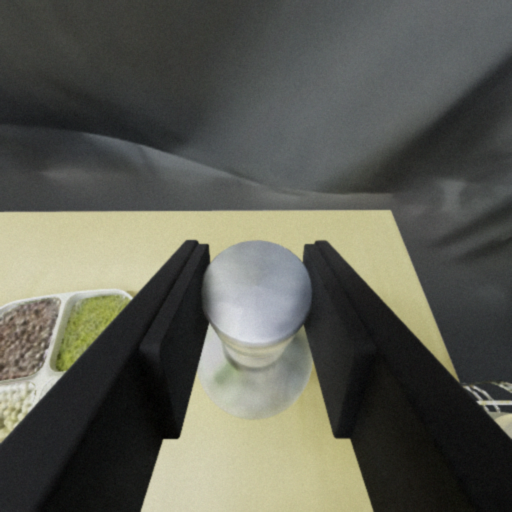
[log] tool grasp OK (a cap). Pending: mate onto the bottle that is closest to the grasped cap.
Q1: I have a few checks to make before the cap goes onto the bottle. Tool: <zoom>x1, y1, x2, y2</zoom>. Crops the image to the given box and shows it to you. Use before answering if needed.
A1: <zoom>180, 250, 350, 420</zoom>
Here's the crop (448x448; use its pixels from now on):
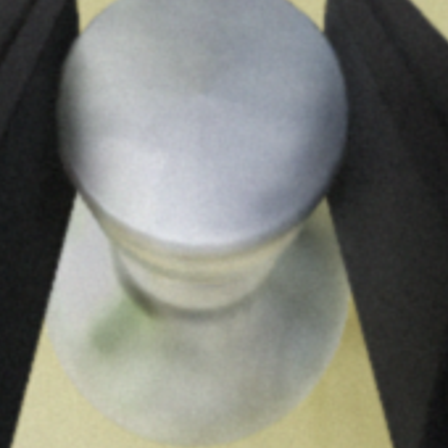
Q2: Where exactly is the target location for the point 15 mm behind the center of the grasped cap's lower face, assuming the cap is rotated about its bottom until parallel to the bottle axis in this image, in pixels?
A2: (203, 115)
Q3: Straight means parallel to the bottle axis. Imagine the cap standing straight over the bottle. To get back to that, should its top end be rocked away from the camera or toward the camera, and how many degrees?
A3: Away from the camera, 2 degrees.
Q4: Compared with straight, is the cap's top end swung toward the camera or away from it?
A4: The top end is swung toward the camera.
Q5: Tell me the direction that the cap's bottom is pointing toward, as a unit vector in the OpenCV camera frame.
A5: [-0.01, 0.49, 0.87]
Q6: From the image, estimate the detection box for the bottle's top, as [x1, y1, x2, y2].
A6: [97, 82, 303, 286]
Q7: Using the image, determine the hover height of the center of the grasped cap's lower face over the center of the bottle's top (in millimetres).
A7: 5
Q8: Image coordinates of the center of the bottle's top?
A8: (201, 175)
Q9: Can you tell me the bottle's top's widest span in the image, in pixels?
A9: 207
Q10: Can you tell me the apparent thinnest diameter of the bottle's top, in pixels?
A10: 201
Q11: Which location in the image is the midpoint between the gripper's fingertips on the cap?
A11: (201, 68)
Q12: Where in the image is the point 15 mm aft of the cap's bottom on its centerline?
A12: (202, 120)
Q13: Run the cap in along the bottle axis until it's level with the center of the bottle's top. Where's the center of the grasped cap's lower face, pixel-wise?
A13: (200, 173)
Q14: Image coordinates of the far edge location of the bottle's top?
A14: (207, 82)
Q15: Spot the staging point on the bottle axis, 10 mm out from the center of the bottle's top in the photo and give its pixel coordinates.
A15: (203, 149)
